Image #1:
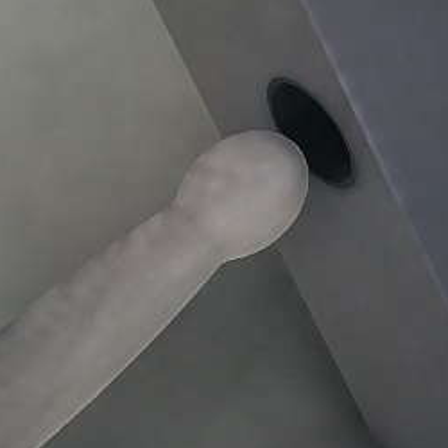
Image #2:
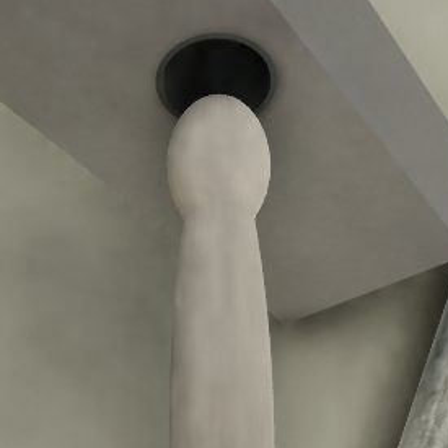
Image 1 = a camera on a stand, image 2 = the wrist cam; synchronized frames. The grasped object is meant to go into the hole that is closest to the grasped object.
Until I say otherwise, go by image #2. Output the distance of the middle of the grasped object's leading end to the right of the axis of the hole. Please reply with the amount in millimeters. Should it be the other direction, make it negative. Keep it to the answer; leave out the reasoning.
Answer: 0.2

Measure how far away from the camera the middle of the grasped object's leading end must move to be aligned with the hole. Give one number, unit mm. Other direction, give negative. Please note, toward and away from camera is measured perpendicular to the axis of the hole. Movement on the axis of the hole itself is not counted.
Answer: -0.4

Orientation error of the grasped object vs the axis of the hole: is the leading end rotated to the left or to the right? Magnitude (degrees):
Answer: 1° right

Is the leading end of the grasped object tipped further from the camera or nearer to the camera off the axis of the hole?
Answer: nearer

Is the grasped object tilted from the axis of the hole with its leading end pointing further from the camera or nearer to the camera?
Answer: nearer

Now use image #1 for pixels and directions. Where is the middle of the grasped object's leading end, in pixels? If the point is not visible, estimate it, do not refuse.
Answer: (296, 146)

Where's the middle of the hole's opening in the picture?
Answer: (310, 133)

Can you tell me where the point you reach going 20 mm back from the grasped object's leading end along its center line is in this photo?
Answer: (183, 245)

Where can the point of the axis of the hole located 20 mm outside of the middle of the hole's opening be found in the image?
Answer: (195, 217)

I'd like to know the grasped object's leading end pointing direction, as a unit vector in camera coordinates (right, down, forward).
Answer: [0.74, -0.64, 0.21]

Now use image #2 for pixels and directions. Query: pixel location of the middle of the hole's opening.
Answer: (216, 83)

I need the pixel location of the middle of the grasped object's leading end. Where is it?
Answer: (217, 101)

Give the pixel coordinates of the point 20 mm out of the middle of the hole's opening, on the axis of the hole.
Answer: (219, 202)

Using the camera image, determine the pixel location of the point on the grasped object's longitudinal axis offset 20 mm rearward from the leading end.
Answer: (219, 236)

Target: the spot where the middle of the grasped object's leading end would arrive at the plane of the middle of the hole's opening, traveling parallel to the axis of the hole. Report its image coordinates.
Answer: (217, 86)

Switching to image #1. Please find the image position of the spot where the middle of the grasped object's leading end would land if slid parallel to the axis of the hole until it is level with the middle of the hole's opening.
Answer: (311, 136)
